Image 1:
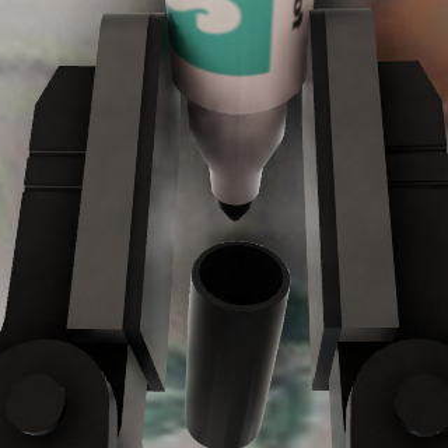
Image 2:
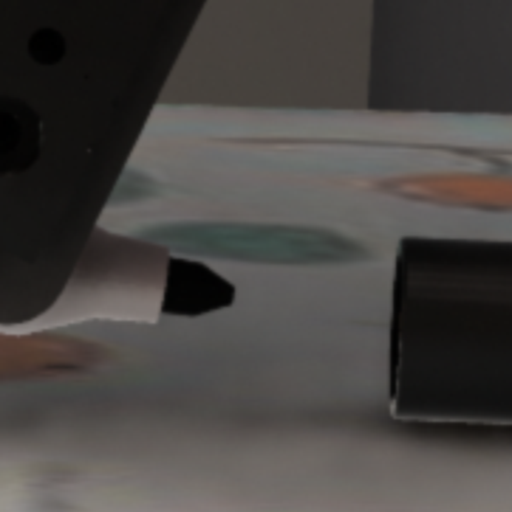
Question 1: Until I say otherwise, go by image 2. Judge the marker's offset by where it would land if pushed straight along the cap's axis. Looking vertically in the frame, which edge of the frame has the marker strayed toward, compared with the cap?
The top edge

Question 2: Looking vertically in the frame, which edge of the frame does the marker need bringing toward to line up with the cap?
The bottom edge

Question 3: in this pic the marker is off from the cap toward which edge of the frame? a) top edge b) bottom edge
a

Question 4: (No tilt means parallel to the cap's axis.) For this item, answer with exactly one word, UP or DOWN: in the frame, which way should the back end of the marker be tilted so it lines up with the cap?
DOWN

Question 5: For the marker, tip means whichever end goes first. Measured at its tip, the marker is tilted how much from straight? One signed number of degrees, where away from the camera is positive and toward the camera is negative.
+5.1°

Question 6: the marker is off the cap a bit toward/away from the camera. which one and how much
toward, 2.5 mm

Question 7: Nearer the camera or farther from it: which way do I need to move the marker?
Farther from it.

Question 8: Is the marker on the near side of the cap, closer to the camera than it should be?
Yes
